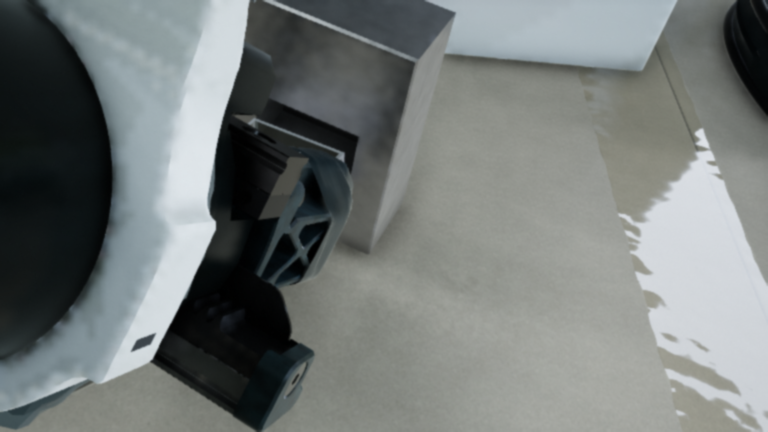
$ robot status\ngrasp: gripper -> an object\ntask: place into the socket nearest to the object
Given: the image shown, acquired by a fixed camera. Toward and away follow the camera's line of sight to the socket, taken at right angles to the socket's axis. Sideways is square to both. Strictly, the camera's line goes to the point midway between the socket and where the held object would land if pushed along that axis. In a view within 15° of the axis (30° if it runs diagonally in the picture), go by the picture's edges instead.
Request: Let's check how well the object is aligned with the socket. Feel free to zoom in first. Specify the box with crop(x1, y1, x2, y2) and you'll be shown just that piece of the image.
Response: crop(180, 10, 390, 220)
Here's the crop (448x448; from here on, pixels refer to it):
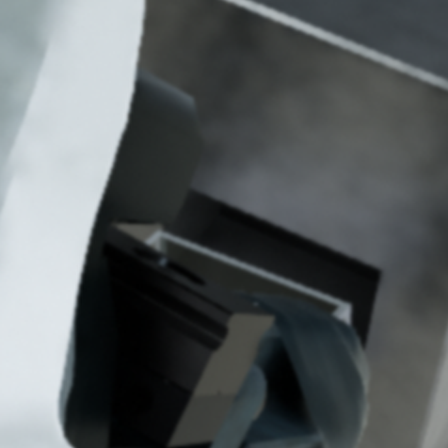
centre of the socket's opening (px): (265, 274)
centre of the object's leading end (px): (253, 312)
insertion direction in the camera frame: [0.39, -0.60, 0.70]
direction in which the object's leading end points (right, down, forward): [0.47, -0.58, 0.66]
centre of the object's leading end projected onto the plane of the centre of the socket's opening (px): (263, 301)
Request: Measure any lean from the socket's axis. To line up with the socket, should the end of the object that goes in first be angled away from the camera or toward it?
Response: away
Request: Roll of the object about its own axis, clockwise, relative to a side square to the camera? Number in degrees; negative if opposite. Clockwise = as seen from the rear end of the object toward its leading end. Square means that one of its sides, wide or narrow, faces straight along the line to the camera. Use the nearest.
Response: -35
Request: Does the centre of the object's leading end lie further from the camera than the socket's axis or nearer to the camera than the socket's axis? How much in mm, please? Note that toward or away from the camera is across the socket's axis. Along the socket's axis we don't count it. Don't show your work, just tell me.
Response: further, 4.0 mm
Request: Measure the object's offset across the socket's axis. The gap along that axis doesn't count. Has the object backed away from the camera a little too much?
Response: Yes
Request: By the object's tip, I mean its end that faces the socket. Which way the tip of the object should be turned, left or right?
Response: It should be turned to the left.
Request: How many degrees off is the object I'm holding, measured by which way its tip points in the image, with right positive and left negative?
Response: 4°
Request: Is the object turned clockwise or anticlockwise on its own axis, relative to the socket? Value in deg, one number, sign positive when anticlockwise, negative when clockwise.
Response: 7
